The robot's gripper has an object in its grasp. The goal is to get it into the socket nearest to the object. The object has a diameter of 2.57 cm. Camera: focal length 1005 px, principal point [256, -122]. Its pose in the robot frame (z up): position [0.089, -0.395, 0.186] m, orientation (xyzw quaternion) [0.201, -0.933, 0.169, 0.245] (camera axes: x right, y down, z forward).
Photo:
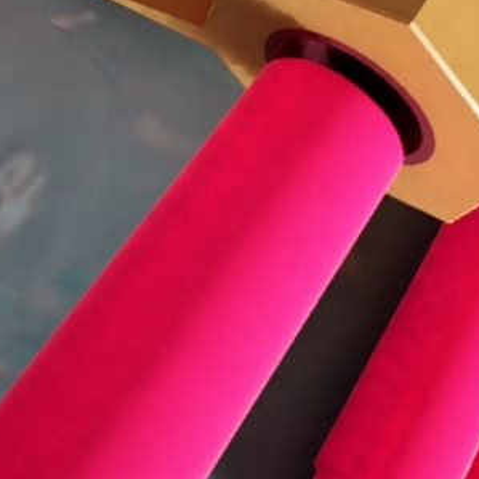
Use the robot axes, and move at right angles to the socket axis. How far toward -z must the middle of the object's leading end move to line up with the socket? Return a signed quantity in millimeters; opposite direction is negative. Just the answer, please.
0.4
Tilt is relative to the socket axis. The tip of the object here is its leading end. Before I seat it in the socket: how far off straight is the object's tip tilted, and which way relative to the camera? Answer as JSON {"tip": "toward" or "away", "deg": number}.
{"tip": "away", "deg": 4}
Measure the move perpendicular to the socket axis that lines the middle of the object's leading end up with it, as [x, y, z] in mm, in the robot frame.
[-0.5, 0.2, -0.4]
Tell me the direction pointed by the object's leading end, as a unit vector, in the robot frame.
[-0.40, -0.91, -0.06]
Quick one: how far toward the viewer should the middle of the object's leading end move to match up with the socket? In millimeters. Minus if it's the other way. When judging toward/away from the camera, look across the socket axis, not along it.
-0.6
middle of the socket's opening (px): [346, 98]
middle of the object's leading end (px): [330, 117]
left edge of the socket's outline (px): [276, 48]
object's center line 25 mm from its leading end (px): [239, 247]
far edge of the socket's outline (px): [326, 126]
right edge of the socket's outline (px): [417, 150]
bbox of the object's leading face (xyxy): [261, 56, 405, 176]
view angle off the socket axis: 65 deg
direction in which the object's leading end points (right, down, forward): [0.56, -0.59, 0.58]
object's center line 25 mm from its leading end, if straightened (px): [238, 252]
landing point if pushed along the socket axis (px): [345, 96]
